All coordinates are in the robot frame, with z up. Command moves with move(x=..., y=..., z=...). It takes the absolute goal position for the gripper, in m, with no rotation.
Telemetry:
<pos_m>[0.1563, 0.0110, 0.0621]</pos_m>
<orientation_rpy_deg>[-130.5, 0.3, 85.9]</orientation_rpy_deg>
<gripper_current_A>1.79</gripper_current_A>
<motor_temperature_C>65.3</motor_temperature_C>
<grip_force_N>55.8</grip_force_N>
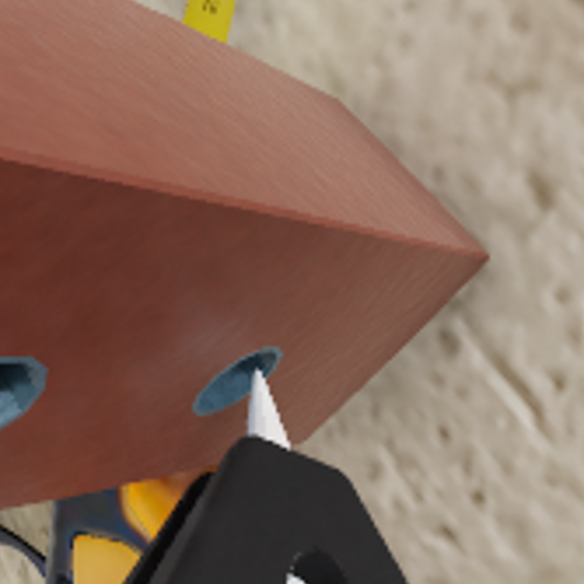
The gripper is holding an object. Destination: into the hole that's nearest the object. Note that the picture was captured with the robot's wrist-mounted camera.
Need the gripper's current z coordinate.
0.0621 m
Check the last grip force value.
55.8 N
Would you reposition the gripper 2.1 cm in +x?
move(x=0.1773, y=0.0110, z=0.0621)
